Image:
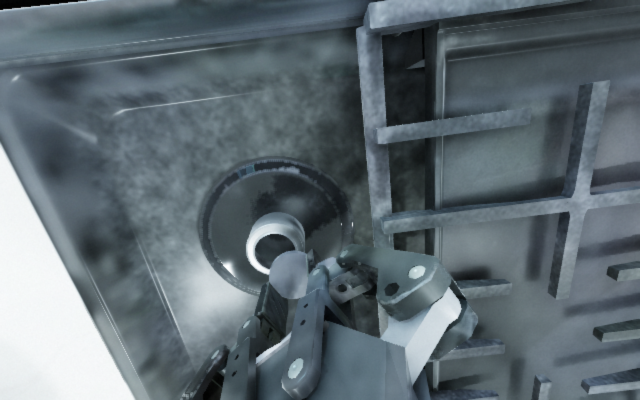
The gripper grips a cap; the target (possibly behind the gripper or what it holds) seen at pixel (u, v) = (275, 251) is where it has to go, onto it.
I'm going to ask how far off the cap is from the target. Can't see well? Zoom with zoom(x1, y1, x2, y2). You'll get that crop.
zoom(230, 180, 360, 310)
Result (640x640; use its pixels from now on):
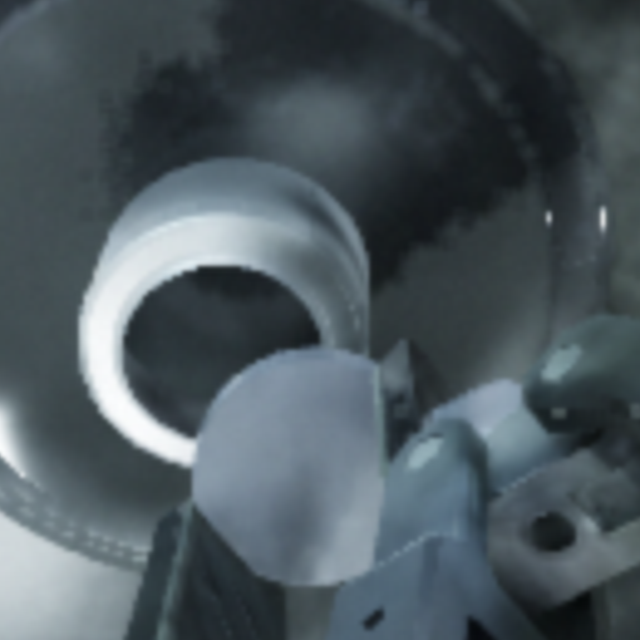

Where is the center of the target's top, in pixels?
[222, 353]

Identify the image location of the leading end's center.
[314, 457]

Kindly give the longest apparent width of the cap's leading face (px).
237 px

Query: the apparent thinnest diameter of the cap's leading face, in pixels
219 px

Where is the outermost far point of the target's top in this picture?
[212, 447]

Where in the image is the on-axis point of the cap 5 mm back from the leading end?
[314, 473]

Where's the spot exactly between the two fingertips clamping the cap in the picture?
[326, 473]

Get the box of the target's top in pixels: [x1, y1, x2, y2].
[115, 258, 328, 447]

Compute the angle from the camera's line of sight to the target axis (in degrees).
28.5°

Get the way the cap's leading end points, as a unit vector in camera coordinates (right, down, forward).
[-0.10, -0.15, 0.98]

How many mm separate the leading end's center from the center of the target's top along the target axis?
11.8 mm

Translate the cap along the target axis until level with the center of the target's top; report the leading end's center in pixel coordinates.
[316, 415]

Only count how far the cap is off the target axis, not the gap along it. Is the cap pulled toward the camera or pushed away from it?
pushed

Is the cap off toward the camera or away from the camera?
away from the camera

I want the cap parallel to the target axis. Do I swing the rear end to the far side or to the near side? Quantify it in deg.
far side, 7.4°

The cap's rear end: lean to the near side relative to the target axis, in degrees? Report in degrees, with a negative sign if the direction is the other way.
7.4

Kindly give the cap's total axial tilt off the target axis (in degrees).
7.4°
